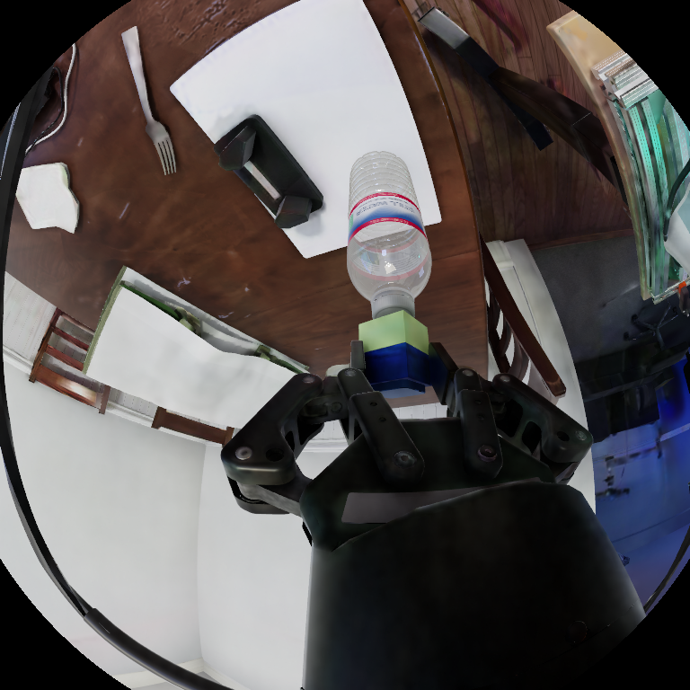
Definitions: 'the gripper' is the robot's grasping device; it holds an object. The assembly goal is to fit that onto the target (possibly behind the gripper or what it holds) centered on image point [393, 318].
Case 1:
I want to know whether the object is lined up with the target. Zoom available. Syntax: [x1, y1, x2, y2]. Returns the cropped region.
[320, 280, 450, 410]
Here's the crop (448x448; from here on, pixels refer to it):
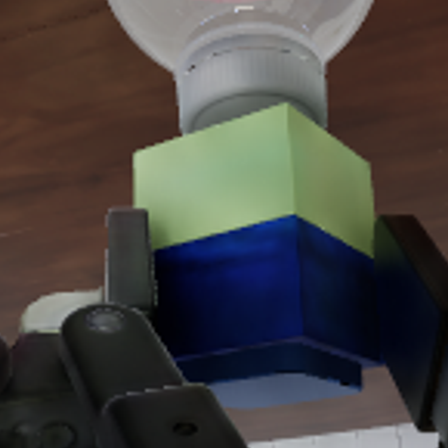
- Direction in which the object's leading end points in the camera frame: [0.01, -0.94, 0.34]
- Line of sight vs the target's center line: 57 degrees
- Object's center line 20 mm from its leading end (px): (260, 262)
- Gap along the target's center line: 6 mm
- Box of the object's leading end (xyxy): [133, 101, 370, 202]
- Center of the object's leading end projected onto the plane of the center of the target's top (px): (253, 131)
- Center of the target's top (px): (254, 130)
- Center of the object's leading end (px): (255, 157)
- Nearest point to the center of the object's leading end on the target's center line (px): (256, 156)

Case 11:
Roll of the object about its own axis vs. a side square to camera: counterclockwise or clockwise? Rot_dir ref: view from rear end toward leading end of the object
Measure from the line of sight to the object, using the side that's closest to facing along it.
Counterclockwise

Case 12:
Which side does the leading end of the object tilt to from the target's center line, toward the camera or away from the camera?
Toward

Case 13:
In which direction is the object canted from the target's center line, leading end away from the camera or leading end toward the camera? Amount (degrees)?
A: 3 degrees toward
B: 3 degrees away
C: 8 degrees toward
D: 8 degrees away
C
